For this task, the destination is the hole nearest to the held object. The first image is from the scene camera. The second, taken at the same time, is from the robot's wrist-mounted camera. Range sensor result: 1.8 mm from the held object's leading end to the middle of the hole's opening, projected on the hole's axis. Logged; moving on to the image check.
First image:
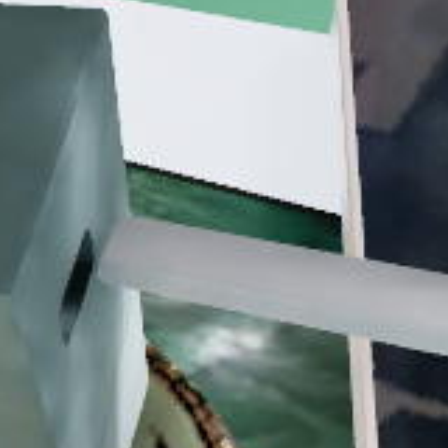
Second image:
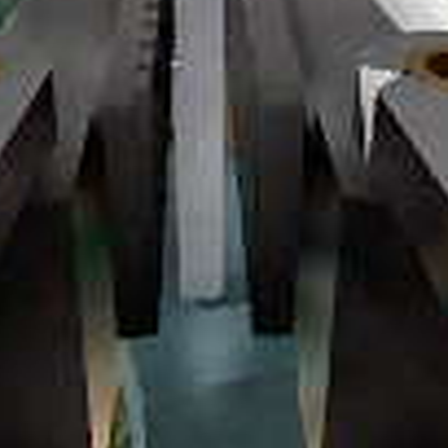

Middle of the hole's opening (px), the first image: (77, 287)
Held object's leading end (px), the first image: (106, 246)
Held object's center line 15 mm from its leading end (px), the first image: (265, 278)
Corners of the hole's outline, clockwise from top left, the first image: (88, 220), (95, 261), (66, 352), (57, 315)
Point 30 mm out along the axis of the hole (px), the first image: (417, 340)
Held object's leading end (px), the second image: (200, 292)
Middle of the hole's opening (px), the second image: (224, 291)
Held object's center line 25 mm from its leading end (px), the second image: (200, 166)
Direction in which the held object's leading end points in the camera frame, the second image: [-0.01, 0.89, 0.45]
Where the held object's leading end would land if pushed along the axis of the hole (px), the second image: (201, 300)
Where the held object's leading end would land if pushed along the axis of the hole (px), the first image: (88, 244)

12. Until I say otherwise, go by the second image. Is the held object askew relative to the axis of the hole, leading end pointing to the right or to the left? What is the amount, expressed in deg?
0°

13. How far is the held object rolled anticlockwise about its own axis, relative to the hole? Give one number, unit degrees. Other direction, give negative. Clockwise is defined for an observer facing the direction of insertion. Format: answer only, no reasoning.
-12

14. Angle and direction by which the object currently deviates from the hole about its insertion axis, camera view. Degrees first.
12° clockwise

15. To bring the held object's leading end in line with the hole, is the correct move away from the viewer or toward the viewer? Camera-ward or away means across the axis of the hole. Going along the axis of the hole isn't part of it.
Away

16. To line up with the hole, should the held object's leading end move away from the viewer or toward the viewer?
Away

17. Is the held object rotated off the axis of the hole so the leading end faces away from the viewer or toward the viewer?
Toward

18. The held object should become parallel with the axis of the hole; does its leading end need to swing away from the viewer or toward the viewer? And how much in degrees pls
Away, 4°

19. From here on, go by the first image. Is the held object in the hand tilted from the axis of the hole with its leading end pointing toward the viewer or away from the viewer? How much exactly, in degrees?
Toward, 3°

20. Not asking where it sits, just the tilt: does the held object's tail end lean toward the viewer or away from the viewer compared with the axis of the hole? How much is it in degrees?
Away, 3°

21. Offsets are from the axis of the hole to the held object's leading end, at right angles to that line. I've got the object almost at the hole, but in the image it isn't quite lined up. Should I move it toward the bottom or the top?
bottom

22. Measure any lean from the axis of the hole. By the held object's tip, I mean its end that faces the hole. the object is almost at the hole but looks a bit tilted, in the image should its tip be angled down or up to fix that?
its tip should be angled down.
